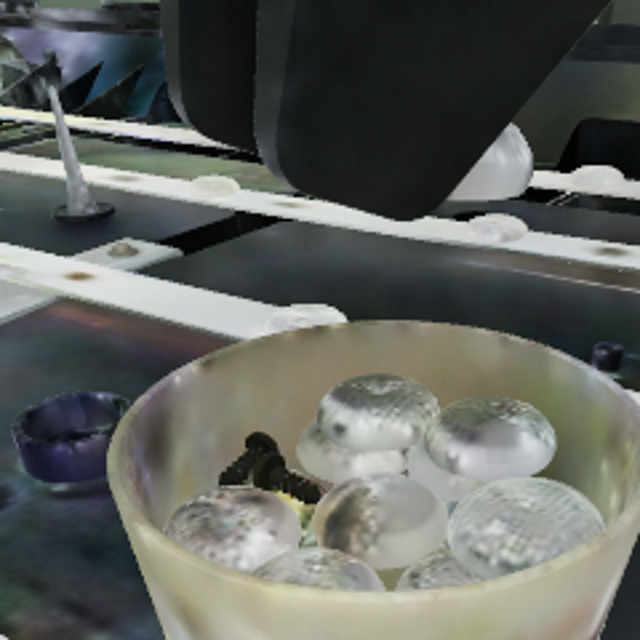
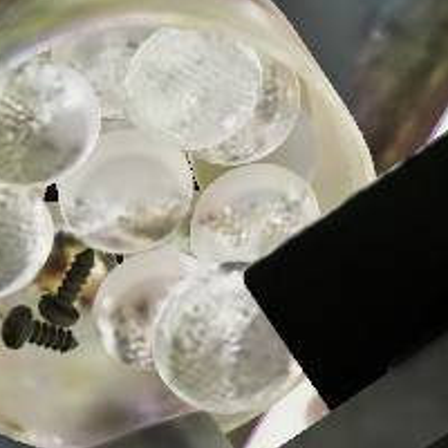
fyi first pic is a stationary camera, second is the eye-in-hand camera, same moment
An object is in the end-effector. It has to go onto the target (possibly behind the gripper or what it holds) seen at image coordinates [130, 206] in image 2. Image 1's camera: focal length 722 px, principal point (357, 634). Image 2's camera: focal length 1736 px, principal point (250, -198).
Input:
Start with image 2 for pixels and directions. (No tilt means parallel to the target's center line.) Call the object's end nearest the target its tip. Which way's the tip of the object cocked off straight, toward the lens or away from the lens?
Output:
Away

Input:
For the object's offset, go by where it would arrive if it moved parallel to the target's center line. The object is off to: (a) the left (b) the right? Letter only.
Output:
b

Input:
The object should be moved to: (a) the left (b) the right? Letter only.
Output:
a

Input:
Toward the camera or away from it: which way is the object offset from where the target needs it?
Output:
Toward

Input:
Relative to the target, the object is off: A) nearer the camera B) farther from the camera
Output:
A
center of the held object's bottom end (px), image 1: (423, 176)
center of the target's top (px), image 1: (380, 495)
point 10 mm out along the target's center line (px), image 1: (380, 411)
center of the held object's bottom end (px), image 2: (231, 332)
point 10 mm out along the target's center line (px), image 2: (141, 253)
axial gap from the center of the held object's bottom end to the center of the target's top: 31.7 mm
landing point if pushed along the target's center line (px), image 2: (182, 173)
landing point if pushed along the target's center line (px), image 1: (411, 529)
